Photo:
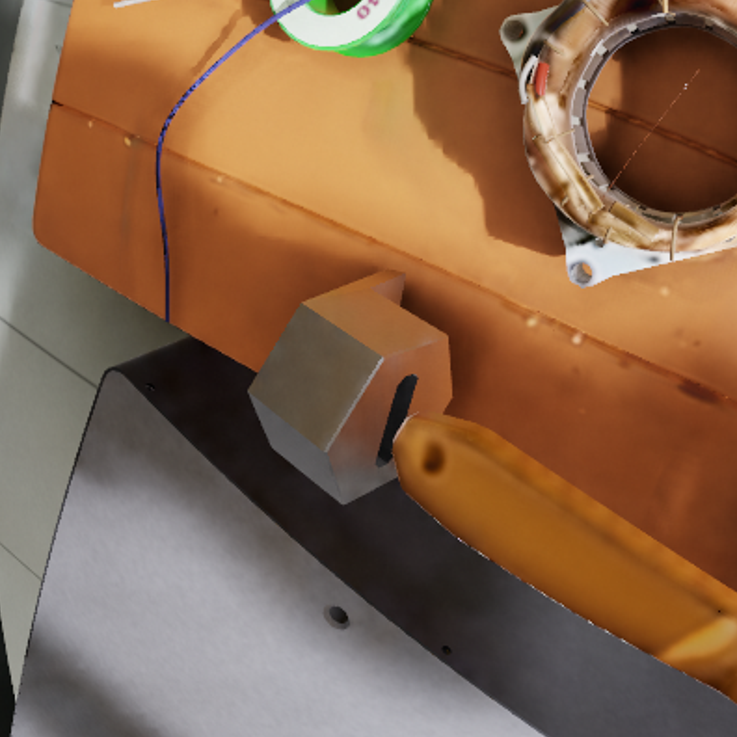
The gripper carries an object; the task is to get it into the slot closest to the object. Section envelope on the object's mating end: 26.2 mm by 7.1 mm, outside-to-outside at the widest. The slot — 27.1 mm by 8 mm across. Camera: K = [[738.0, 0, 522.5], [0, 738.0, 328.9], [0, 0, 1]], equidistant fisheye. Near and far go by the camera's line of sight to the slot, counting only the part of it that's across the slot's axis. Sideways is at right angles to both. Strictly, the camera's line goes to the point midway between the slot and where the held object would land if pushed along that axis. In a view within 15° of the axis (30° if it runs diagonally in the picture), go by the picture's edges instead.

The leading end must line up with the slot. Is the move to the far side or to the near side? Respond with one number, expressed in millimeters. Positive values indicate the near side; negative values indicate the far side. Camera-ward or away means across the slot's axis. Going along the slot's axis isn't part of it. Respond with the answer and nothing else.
-13.1

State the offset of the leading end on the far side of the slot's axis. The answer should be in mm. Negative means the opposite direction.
-13.1

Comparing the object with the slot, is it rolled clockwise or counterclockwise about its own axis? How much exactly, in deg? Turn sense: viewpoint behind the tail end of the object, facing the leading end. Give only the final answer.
1° counterclockwise

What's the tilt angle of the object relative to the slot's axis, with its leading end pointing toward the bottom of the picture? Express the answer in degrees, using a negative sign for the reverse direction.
-1

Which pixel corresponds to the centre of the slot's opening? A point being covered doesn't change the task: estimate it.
(395, 422)

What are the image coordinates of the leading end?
(398, 433)

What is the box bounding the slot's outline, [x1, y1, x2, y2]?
[376, 373, 417, 467]

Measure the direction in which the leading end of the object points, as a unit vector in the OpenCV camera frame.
[-0.80, -0.47, 0.37]

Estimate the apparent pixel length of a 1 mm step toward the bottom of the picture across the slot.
4.1

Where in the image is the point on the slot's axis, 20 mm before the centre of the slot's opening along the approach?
(460, 465)

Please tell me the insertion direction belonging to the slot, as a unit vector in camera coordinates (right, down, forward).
[-0.81, -0.46, 0.37]

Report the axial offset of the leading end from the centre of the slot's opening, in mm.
8.7

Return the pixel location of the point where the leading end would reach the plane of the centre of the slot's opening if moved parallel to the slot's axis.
(370, 413)

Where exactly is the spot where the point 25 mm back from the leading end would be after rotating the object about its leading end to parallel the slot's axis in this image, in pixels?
(488, 494)
